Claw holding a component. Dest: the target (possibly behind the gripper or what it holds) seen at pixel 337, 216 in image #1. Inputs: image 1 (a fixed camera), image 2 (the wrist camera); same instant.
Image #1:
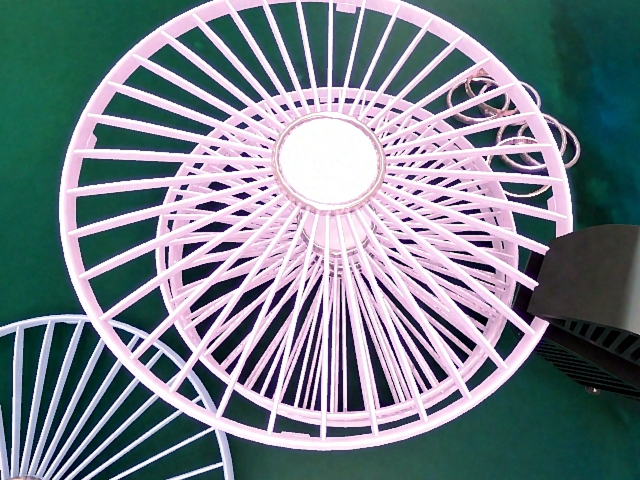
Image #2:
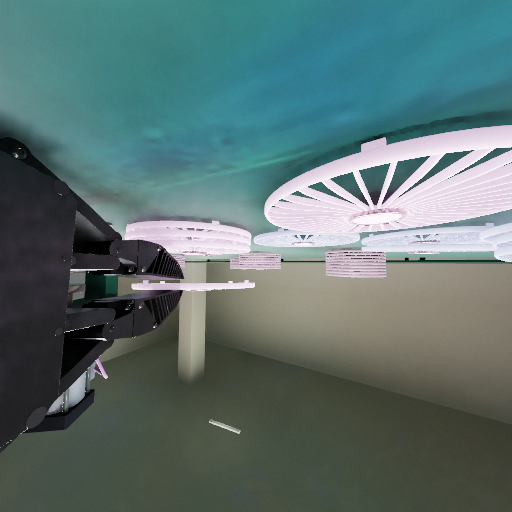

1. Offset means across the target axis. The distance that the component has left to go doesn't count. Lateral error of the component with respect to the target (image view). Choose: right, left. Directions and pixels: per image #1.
Left
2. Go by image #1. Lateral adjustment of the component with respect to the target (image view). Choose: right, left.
Right
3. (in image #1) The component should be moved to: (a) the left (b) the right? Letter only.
b
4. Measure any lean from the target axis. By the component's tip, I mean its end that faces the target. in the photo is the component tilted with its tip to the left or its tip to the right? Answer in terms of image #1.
left
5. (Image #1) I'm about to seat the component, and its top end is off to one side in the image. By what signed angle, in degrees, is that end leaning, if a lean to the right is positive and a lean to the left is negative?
4°
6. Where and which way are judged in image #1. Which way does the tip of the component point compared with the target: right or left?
Left
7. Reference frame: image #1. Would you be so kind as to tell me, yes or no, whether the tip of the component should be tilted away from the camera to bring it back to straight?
No
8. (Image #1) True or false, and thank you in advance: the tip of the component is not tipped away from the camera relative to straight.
False
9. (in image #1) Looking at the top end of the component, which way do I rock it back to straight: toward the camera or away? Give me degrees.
Away from the camera, 3°
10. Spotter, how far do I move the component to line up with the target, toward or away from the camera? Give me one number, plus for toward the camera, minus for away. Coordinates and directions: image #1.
-4.6 mm
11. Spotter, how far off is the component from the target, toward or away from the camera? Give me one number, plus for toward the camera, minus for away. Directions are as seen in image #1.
+4.6 mm
